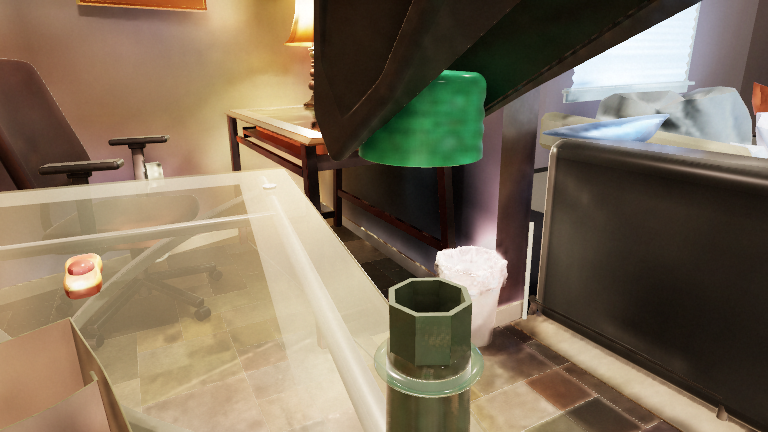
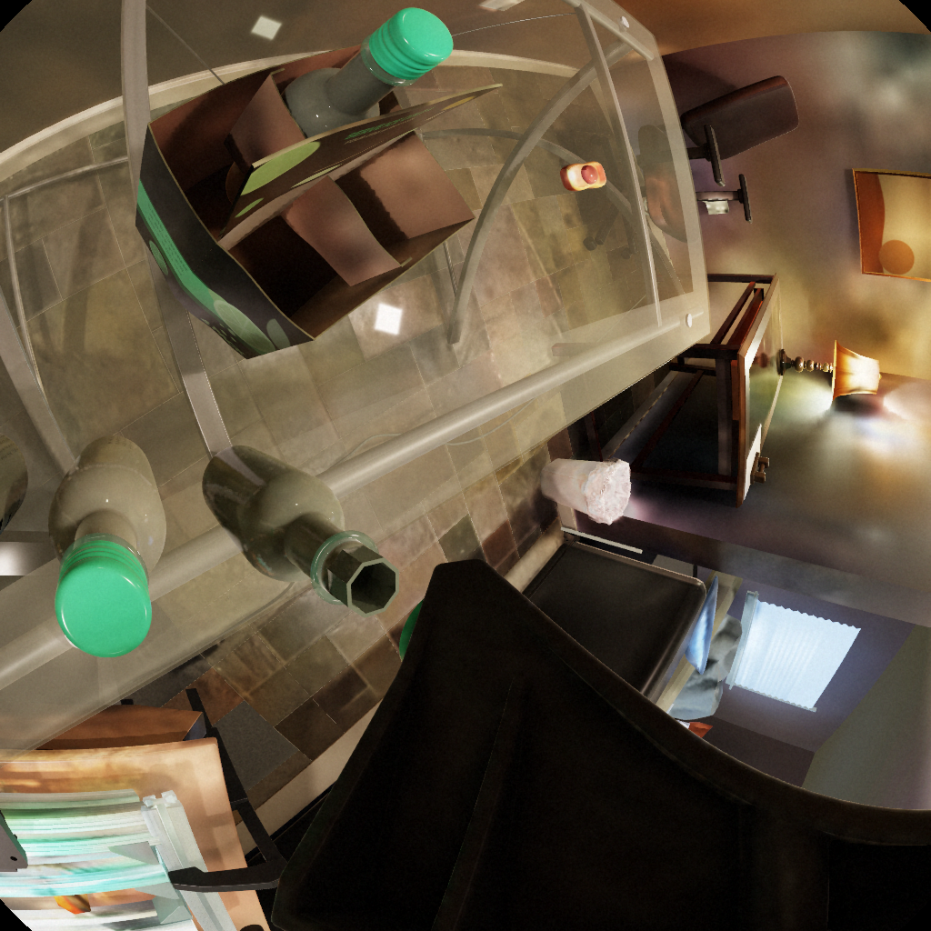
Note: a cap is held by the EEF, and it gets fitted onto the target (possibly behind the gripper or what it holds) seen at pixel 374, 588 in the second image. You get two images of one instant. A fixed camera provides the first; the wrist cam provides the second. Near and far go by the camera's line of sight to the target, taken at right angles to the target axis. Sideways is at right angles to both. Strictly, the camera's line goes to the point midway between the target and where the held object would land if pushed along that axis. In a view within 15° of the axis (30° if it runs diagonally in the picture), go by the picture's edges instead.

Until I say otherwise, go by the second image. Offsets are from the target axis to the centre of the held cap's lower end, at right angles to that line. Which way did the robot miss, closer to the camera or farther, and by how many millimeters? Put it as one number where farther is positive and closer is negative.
-3.1 mm
